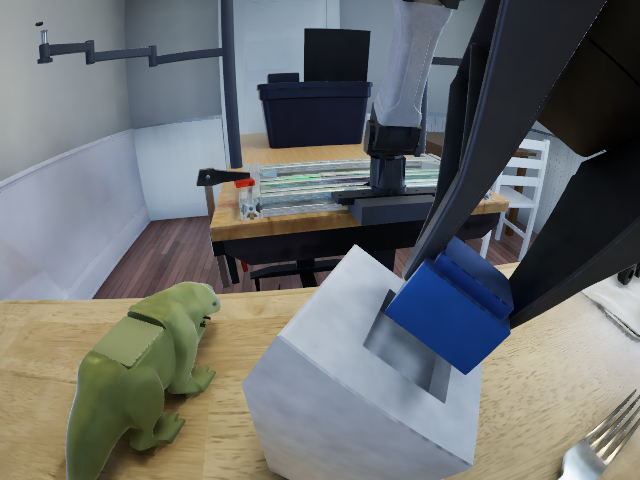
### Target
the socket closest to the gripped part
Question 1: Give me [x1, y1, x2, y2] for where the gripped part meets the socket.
[340, 250, 540, 450]
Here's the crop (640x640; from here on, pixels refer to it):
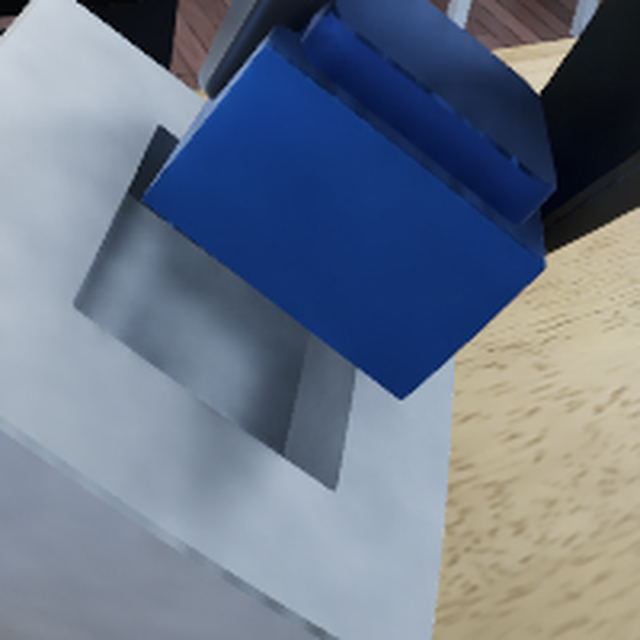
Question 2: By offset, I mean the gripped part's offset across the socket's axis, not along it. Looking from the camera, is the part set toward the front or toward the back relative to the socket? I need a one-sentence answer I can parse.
It is set toward the back.
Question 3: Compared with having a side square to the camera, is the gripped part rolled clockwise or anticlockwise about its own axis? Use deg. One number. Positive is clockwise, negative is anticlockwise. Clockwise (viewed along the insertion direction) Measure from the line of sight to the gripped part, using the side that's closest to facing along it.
-12
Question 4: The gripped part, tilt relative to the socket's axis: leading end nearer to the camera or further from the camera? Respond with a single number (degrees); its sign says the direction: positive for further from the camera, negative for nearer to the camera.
-4
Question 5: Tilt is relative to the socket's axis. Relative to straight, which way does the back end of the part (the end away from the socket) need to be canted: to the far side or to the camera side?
Camera side
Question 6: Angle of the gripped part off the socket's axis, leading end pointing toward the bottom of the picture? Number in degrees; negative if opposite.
5
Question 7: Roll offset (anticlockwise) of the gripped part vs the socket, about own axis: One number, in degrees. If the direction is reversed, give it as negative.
-7
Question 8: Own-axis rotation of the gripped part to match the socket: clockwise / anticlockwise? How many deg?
Anticlockwise, 7°
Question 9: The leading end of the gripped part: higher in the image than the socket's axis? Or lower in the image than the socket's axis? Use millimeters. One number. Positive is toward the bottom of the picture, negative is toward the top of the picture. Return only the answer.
-1.4
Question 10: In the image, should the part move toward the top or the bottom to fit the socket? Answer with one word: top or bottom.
bottom
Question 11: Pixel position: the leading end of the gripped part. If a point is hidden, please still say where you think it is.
(302, 226)
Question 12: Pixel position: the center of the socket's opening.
(243, 295)
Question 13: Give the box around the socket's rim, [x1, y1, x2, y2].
[70, 123, 368, 493]
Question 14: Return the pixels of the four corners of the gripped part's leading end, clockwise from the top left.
(217, 83), (422, 243), (401, 404), (139, 200)
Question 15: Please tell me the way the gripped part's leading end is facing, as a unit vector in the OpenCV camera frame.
[-0.45, 0.77, 0.45]
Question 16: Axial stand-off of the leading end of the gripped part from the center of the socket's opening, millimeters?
7.5 mm
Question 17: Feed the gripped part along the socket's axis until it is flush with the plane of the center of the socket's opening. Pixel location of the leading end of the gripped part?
(256, 266)
